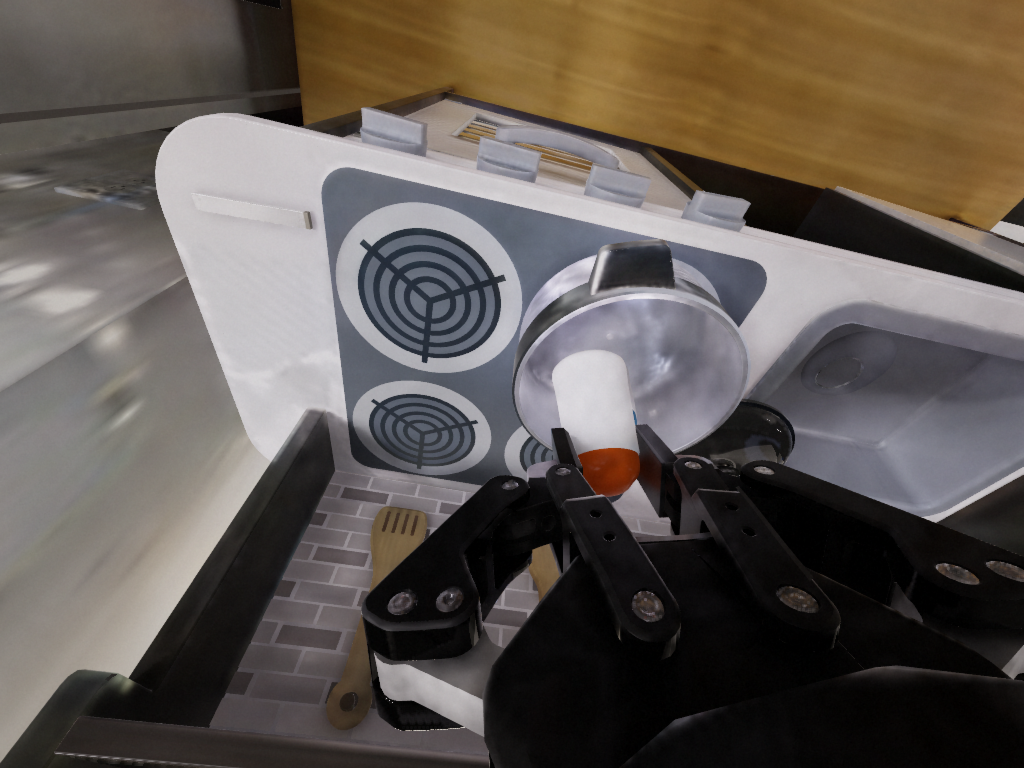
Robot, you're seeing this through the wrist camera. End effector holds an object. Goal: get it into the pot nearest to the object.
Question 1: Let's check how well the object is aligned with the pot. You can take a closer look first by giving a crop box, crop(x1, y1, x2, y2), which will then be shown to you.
crop(350, 100, 900, 650)
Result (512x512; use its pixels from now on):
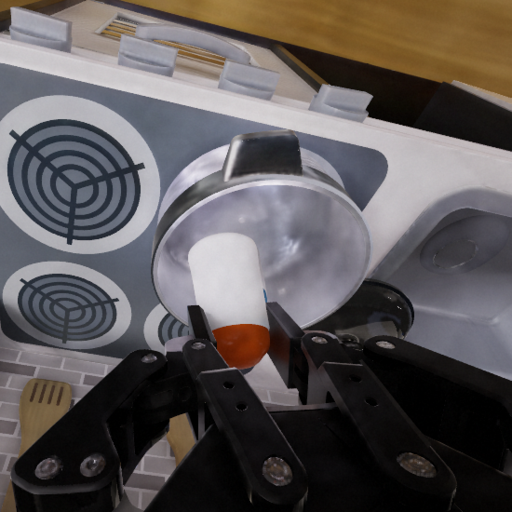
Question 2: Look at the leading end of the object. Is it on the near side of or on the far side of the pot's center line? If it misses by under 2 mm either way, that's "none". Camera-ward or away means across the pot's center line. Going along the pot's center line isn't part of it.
near side
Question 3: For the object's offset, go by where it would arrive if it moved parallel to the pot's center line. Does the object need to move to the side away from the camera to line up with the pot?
Yes
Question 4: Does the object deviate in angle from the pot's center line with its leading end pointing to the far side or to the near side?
near side
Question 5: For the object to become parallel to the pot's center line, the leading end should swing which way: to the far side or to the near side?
far side
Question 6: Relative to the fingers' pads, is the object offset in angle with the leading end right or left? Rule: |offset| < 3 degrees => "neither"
neither
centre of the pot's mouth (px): (256, 275)
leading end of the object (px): (221, 249)
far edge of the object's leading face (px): (225, 264)
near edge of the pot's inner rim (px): (240, 189)
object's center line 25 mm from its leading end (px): (228, 293)
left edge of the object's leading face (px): (189, 255)
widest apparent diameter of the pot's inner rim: 209 px
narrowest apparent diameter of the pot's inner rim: 148 px
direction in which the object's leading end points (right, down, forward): [-0.04, -0.86, 0.51]
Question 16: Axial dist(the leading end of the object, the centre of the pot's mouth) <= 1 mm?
no
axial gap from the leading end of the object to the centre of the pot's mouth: 11 mm
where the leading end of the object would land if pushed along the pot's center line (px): (219, 236)
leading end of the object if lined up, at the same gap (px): (260, 288)
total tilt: 20 degrees
